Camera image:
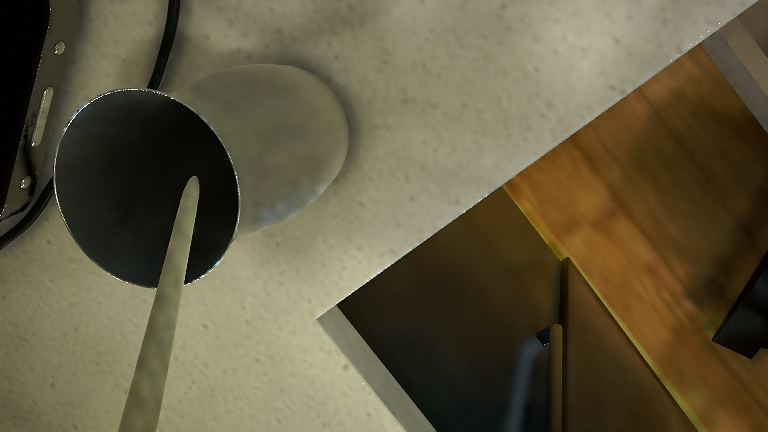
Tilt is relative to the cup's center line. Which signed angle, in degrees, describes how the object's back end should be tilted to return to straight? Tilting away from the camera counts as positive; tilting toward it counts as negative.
+18°

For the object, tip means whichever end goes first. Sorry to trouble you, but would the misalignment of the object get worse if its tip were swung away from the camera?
Yes

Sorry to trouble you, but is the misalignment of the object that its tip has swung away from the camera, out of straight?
Yes

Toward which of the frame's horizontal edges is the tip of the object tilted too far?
Toward the top edge

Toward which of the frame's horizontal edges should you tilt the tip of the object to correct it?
Toward the bottom edge

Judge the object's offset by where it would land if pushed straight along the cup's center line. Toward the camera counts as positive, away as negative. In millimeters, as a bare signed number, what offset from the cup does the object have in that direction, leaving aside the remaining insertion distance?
35.3

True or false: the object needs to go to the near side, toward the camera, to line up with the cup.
False

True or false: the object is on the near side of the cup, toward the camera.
True
